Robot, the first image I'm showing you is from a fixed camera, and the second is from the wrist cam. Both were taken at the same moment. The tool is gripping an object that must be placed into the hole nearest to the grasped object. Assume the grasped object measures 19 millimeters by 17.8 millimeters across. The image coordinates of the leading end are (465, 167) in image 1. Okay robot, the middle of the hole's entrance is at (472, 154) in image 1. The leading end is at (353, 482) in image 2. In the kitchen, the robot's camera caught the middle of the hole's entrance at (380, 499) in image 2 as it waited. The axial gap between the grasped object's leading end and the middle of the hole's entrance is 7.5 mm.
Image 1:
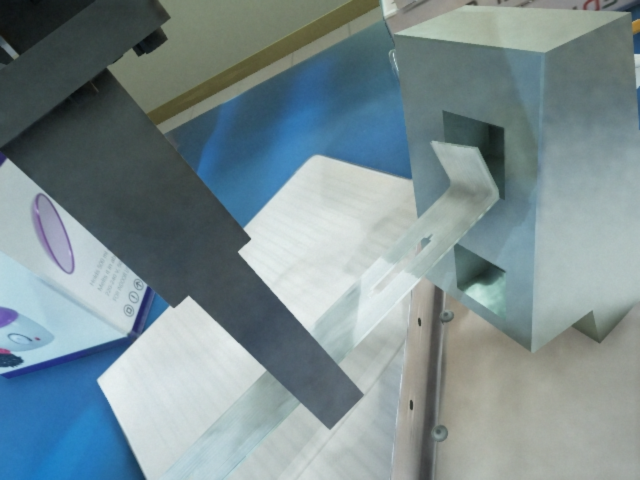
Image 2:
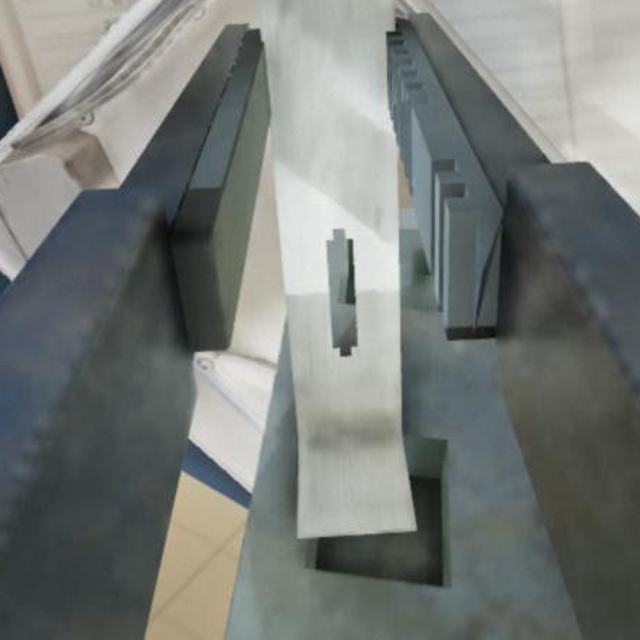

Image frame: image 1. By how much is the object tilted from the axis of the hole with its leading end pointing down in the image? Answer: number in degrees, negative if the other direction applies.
-16
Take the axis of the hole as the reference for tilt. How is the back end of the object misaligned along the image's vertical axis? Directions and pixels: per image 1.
Tilted down
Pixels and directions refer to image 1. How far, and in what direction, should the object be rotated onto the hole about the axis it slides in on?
9 degrees clockwise
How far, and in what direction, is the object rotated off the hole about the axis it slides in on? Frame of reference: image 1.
9 degrees counterclockwise
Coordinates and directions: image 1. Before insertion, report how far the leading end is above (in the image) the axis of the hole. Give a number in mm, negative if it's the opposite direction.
-2.5
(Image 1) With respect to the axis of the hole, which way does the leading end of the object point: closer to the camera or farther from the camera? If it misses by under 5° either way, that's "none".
Closer
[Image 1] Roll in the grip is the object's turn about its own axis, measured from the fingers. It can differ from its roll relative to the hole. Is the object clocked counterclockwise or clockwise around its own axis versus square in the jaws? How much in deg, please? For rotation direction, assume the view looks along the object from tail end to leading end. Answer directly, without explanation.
Counterclockwise, 1°
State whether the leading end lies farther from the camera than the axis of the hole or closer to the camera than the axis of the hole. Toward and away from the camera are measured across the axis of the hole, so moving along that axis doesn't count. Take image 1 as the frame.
Closer
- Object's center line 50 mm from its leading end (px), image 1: (343, 289)
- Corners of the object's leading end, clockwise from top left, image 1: (431, 140), (477, 147), (501, 196), (455, 184)
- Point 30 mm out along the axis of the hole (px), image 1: (393, 196)
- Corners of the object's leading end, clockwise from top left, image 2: (299, 440), (401, 434), (416, 530), (297, 538)
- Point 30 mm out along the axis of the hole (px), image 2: (382, 423)
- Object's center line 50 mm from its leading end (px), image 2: (340, 234)
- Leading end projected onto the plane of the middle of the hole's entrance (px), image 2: (354, 498)
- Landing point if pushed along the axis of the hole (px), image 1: (484, 157)
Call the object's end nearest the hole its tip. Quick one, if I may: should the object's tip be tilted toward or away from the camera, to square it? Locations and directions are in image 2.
Away
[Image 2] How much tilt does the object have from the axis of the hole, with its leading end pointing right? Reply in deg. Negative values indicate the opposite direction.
1
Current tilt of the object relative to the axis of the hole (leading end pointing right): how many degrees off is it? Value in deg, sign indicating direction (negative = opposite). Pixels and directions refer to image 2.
1
